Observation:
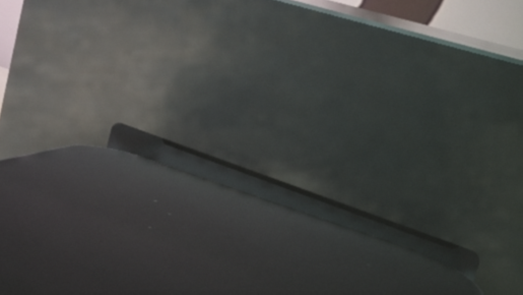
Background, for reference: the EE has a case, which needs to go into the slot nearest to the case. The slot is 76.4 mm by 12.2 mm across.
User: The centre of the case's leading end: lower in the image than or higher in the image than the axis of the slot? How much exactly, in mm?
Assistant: 0 mm

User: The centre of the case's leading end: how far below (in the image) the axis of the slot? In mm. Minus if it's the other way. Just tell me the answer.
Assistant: 0

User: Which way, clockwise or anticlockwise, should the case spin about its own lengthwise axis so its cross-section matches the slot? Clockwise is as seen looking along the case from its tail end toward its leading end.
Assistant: Clockwise

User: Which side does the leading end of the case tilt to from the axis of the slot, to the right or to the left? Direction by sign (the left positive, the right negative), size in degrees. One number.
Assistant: +1.7

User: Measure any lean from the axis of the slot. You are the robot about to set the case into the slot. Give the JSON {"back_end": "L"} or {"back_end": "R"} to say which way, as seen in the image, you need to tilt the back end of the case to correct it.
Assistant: {"back_end": "L"}
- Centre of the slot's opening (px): (271,208)
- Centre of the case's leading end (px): (258,223)
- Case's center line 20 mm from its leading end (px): (232,248)
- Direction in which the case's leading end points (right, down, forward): [0.38, 0.00, 0.93]
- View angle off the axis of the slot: 20.5 degrees

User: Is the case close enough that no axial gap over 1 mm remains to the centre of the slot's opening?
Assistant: No
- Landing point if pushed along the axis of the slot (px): (272,206)
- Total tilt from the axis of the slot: 5.5 degrees
